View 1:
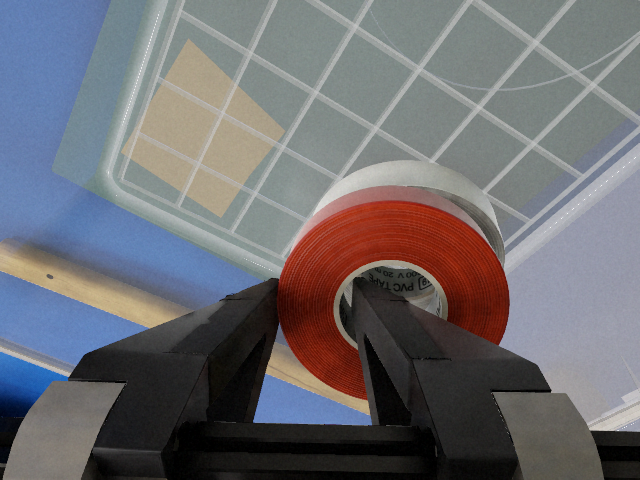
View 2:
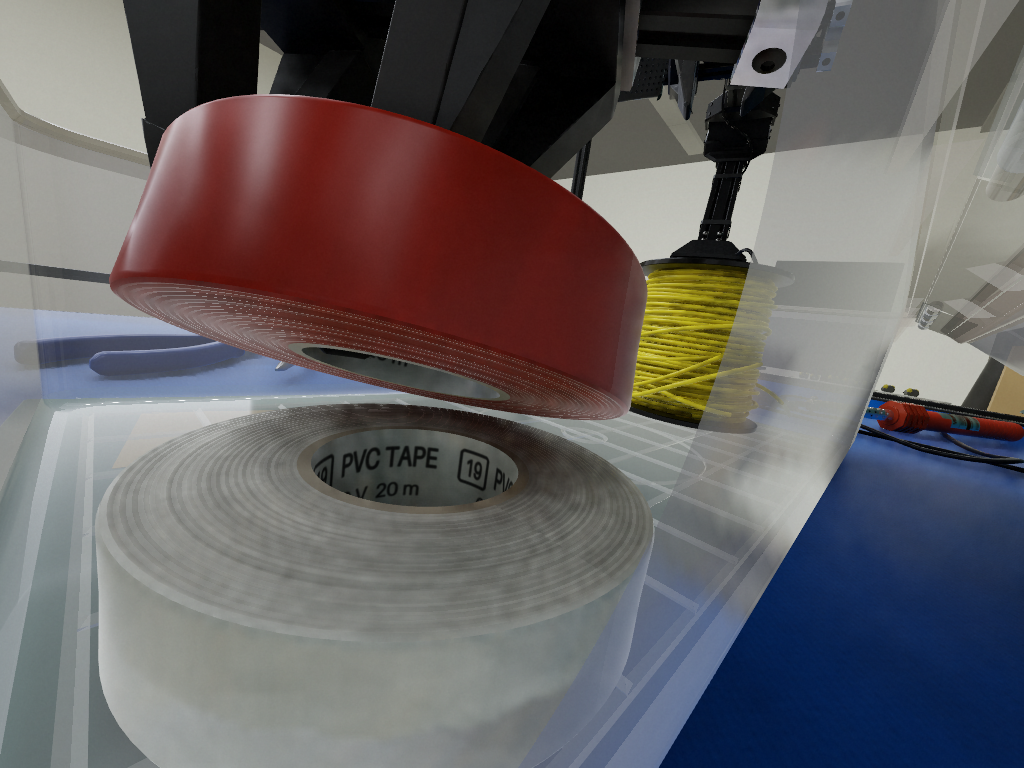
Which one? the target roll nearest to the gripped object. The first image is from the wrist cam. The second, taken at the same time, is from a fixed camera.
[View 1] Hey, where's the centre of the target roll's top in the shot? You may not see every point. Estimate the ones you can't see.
(402, 268)
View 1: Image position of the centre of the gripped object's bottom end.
(388, 285)
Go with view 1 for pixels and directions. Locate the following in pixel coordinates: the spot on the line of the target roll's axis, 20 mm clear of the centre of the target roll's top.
(404, 308)
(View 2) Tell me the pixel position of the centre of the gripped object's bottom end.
(406, 377)
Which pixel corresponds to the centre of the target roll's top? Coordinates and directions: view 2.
(420, 458)
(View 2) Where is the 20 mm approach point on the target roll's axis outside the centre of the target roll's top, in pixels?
(434, 336)
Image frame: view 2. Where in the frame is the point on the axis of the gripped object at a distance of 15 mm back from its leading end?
(426, 293)
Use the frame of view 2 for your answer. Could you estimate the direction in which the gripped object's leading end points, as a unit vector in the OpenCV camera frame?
[-0.19, 0.97, -0.15]
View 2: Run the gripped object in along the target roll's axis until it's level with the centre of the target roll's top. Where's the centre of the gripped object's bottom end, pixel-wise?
(399, 446)
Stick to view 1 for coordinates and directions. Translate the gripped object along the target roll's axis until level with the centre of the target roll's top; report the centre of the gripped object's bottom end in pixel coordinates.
(387, 261)
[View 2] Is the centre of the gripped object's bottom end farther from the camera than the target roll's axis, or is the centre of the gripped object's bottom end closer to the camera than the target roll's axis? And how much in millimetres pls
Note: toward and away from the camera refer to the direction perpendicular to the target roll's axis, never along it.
Farther, 5.0 mm
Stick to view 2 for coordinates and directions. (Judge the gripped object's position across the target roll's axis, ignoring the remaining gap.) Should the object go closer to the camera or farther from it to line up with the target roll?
Closer
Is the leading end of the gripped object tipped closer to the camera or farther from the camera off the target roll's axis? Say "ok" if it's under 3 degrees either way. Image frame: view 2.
Closer
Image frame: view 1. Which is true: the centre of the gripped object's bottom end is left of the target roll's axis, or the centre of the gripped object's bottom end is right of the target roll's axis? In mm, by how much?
Left, 5.2 mm
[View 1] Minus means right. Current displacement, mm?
5.2 mm
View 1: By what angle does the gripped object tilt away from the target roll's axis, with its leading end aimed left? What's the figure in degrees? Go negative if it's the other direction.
1
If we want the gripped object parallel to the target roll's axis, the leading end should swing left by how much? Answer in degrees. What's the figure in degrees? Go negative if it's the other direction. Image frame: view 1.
-1
